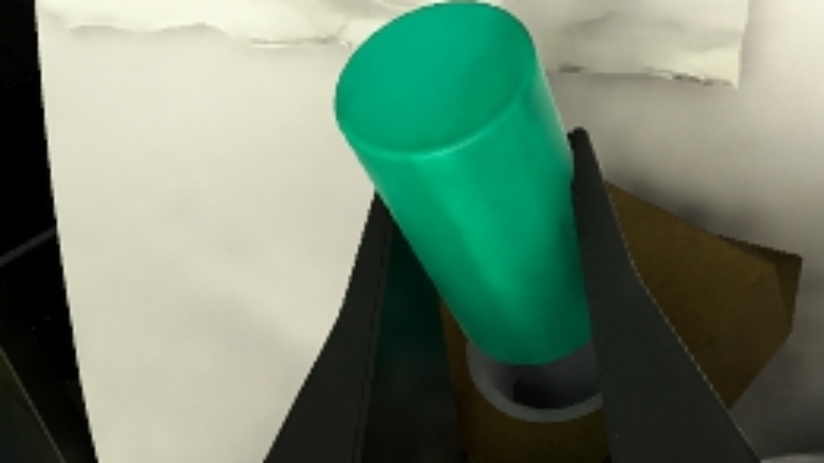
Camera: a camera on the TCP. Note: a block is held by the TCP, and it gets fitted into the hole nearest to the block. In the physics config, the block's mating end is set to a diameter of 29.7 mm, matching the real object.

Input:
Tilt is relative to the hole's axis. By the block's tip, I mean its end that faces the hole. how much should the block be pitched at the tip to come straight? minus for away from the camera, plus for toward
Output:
+5°

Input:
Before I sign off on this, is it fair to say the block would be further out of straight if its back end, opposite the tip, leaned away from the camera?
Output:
No
